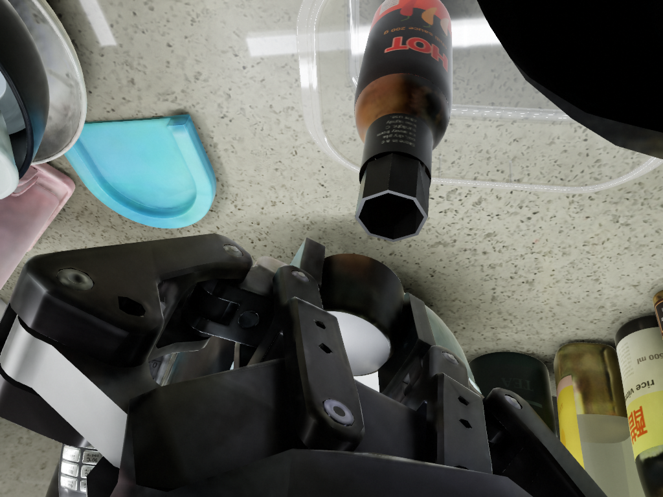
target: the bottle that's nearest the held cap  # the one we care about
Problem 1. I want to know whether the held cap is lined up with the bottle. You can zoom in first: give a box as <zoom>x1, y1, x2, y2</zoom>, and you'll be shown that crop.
<zoom>260, 50, 550, 340</zoom>
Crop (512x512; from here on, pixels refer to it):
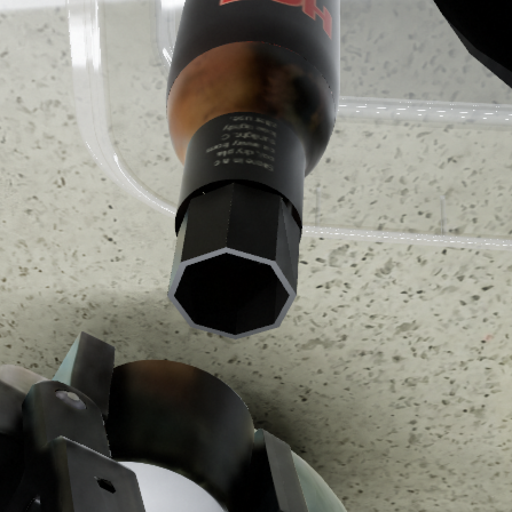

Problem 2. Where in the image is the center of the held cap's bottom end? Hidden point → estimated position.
(168, 423)

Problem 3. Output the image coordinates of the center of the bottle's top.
(230, 295)

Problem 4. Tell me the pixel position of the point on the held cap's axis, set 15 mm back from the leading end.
(152, 480)

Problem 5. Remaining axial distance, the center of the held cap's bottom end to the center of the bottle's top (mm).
37.3 mm

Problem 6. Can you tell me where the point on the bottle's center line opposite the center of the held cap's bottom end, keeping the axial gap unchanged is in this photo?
(215, 430)

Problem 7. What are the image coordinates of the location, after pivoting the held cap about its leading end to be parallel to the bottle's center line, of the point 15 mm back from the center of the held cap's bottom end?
(158, 487)

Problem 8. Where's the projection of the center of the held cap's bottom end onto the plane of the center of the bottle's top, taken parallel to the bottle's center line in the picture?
(189, 289)

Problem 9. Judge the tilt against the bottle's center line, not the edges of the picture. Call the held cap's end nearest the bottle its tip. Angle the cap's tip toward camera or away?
toward

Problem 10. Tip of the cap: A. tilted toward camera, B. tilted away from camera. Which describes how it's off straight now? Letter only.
B

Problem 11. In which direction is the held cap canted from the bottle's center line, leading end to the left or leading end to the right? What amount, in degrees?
5° right

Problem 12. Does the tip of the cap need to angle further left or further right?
Further left
